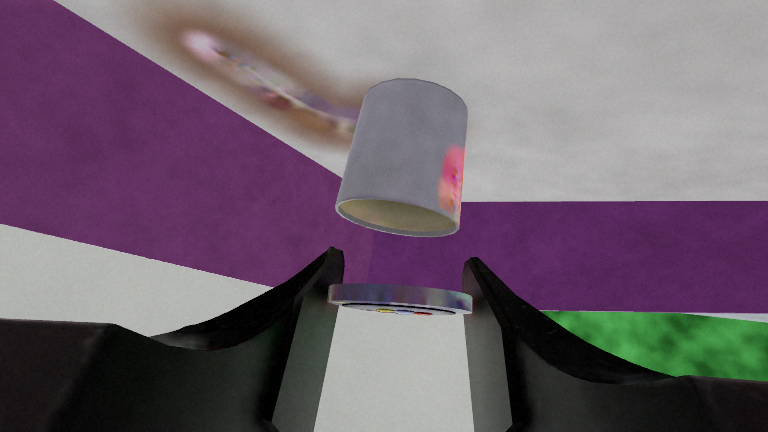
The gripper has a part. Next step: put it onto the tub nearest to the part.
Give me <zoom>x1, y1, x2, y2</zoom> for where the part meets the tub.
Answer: <zoom>280, 110, 500, 330</zoom>
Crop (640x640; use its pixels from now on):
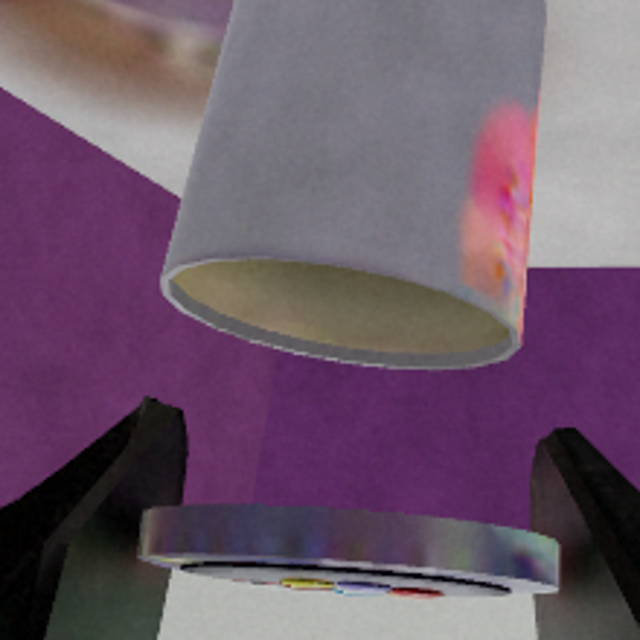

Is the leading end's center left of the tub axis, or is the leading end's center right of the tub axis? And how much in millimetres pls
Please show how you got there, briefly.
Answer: Leading end at x=347, y=532, tub at x=338, y=320
Gap along the axis ≈ 24.8 mm
Pushed straight on, it lands at x=380, y=327
Its miss has a component of 42.6 px right
Scale that way ≈ 8.28 px/mm
Offset = 42.6 / 8.28 = 5.1 mm
=> Right, 5.1 mm

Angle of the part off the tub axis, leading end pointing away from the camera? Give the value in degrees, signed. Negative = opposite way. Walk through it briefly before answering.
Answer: If it were straight, the part would be seen about 85° from end-on
It's seen about 85° from end-on
Its tail end leans 85 - 85 = 0°
=> 0

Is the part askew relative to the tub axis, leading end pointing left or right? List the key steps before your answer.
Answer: Leading end at x=347, y=532
10 mm back along its center line: x=341, y=622
If it were straight, that would be at x=333, y=621
The difference has a component of 8.7 px right
At about 8.89 px/mm, that's 8.7 / 8.89 = 1.0 mm
Its tail end leans asin(1.0 / 10) = 6° that way, so its leading end points left
=> Left

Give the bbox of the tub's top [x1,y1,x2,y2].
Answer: [224, 282, 453, 353]

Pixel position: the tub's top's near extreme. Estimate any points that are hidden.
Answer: x=341, y=286

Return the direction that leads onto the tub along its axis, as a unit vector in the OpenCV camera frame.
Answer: [0.17, -0.95, 0.26]

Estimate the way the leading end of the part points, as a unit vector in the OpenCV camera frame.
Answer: [0.07, -0.96, 0.28]

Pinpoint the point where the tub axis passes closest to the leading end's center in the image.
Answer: x=303, y=525
